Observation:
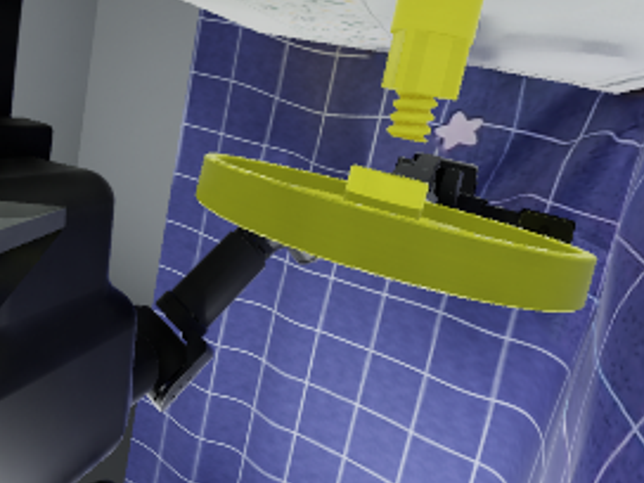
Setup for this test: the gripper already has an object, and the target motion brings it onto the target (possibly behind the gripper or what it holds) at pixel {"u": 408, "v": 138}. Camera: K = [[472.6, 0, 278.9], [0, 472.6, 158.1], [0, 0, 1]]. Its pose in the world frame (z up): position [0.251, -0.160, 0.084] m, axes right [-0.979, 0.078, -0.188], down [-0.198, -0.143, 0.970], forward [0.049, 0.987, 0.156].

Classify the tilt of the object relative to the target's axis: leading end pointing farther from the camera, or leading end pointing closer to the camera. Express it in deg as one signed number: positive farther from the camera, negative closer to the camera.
8

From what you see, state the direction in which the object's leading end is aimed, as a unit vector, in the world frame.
[-0.05, 0.13, -0.99]

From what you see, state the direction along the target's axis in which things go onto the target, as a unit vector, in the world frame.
[0.00, 0.00, -1.00]

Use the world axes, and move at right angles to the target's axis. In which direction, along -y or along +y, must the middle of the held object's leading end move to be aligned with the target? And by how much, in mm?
Hard to tell from this view: somewhere between 2 mm -y and 23 mm +y. A closer look or another angle would help.

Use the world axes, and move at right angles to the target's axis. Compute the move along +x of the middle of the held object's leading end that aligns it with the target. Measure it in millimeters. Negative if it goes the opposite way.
-6

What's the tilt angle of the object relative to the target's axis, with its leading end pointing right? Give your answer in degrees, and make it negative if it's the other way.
1

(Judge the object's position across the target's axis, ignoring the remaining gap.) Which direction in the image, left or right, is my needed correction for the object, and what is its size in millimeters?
Right, 5 mm

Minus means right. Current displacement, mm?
5 mm

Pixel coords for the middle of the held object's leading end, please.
(389, 173)

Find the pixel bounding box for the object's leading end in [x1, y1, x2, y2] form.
[352, 164, 429, 183]

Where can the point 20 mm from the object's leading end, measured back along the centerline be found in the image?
(380, 210)

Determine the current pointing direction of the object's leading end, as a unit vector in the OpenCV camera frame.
[0.24, -0.97, -0.03]

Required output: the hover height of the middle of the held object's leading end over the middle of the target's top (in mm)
20

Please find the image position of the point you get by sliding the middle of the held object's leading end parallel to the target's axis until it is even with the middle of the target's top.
(398, 136)
